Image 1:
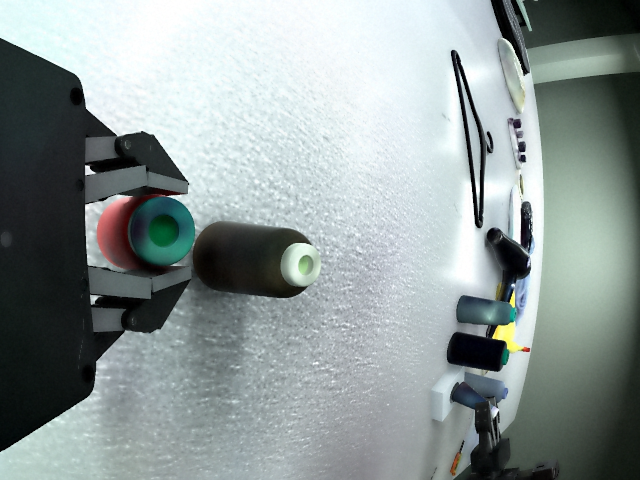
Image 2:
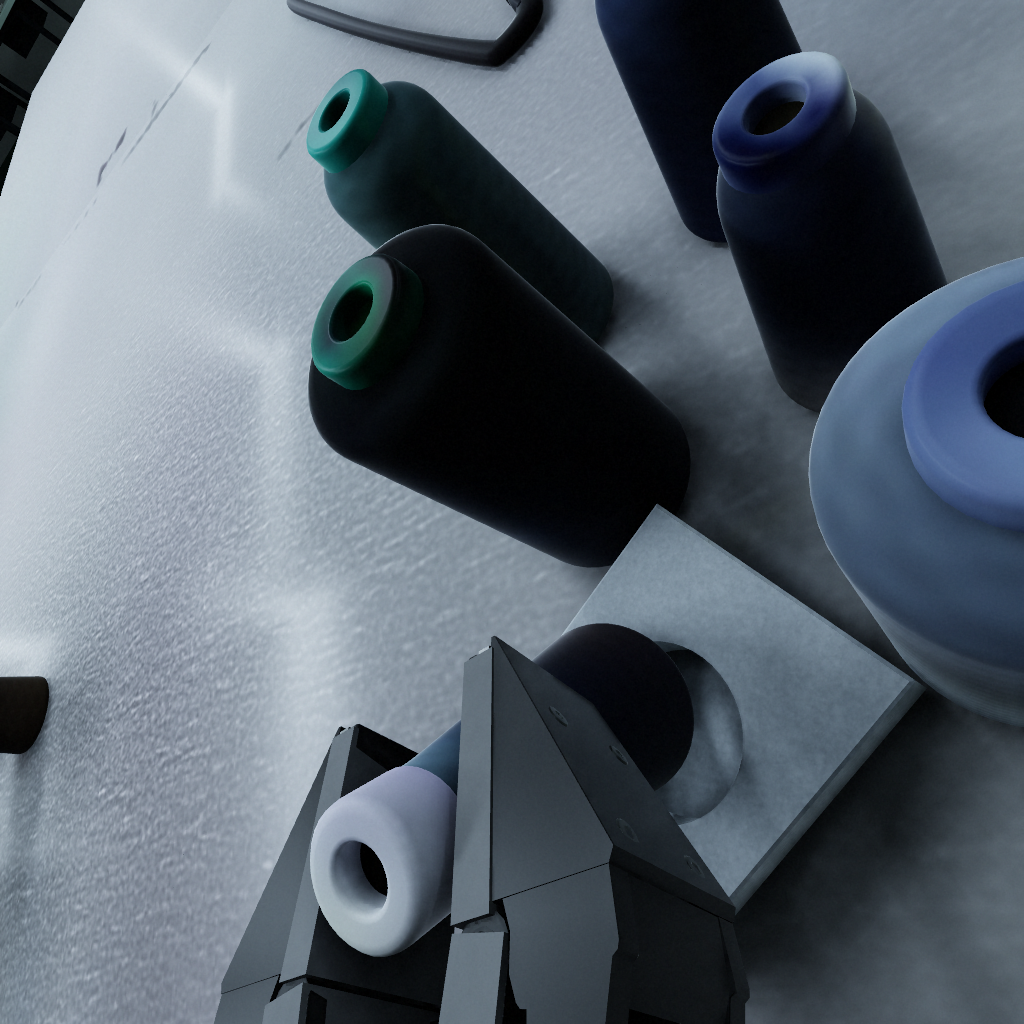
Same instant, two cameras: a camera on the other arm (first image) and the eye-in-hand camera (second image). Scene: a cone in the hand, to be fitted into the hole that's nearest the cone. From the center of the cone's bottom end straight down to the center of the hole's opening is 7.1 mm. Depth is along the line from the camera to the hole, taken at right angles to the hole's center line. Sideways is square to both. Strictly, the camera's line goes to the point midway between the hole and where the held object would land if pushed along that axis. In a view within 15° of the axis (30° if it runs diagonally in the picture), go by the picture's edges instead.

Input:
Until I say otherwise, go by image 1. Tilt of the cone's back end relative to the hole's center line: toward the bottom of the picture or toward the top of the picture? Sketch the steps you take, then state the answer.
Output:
Leading end at (457, 390)
50 mm back along its center line: (478, 403)
If it were straight, that would be at (481, 396)
The difference has a component of 7.6 px toward the bottom of the picture
At about 0.54 px/mm, that's 7.6 / 0.54 = 14.1 mm
Its back end leans asin(14.1 / 50) = 16° that way, so its leading end points toward the top of the picture
Answer: down
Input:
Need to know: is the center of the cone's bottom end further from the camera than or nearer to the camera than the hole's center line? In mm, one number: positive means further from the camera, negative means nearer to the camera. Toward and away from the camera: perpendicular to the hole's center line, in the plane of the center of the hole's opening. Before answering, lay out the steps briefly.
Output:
Image 1: leading end at (457, 390), hole at (454, 392)
Image 2: leading end at (611, 706), hole at (654, 729)
Let g be the gap along the axis, d the offset away from image 1's camera, and s the offset downward in image 1
s ≈ -5.9 mm
In image 1 it looks 4.2 mm out along the axis: 0.95 g + 0.32 d = 4.2
In image 2 it looks 10.6 mm out along the axis: 0.41 g - 0.91 d - 0.08 s = 10.6
Solving: g = 7.1 mm, d = -7.9 mm
Answer: -7.9
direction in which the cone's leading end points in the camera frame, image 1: [-0.60, -0.29, 0.74]
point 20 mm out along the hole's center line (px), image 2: (618, 727)
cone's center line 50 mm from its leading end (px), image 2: (515, 772)
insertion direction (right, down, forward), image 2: [0.60, 0.28, 0.75]
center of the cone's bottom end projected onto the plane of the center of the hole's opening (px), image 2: (624, 707)
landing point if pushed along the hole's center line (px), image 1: (454, 389)
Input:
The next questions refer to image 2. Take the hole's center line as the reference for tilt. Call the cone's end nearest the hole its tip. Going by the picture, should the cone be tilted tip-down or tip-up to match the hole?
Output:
tip-down
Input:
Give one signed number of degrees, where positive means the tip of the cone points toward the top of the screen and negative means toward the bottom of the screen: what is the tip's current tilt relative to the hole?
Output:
16
